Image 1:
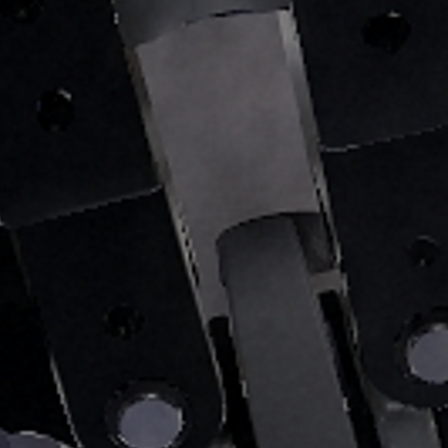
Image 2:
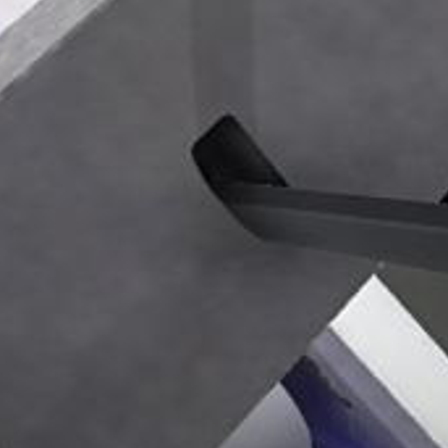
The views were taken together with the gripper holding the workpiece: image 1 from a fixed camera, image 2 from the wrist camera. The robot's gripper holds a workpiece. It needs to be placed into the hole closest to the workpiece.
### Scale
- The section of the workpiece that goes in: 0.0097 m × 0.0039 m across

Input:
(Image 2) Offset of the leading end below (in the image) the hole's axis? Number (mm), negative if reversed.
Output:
5
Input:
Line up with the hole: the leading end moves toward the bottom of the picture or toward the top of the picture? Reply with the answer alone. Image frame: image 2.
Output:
up
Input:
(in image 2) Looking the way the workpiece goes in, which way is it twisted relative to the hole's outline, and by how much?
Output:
Counterclockwise, 9°
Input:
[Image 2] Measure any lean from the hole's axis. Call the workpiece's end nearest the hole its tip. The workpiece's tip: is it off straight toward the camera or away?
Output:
Toward, by 11°.
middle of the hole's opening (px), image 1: (277, 246)
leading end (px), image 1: (255, 230)
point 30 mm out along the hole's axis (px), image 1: (349, 352)
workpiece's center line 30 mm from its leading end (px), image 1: (288, 371)
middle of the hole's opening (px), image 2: (239, 173)
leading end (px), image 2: (241, 211)
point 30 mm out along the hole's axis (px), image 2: (361, 189)
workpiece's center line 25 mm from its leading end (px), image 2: (376, 232)
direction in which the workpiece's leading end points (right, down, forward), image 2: [-0.74, 0.00, 0.68]
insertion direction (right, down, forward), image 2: [-0.60, 0.04, 0.80]
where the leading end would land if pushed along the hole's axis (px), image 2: (233, 209)
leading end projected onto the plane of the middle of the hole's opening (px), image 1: (250, 223)
